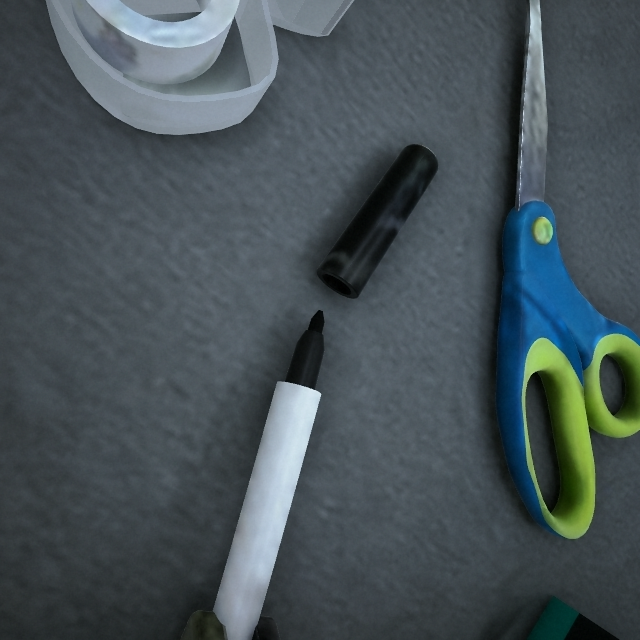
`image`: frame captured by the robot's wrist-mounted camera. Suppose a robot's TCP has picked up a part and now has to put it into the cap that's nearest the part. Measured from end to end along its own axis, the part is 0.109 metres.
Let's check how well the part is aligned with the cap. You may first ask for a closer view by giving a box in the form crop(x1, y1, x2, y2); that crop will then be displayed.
crop(220, 250, 390, 420)
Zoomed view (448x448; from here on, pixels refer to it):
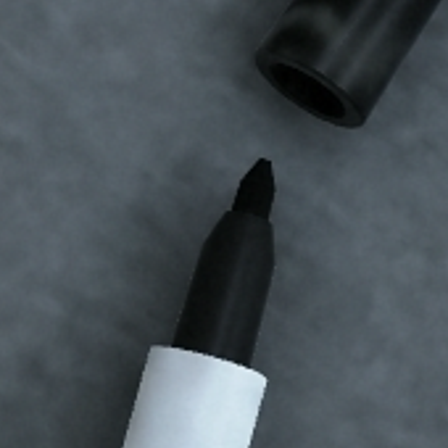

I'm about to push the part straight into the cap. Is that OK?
No. Swing the part's back end 17.2° left and 5.2° away from the camera, pivoting on its leading end. Move the part 2 mm away from the camera. Then slide it straight in.
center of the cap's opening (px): (307, 91)
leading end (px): (265, 160)
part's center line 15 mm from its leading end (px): (228, 291)
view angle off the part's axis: 72.4°
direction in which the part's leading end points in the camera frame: [0.25, -0.92, 0.28]
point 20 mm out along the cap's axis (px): (209, 239)

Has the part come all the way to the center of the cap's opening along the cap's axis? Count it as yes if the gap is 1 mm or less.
no
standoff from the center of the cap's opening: 10 mm
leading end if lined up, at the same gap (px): (260, 162)
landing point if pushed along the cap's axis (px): (312, 89)
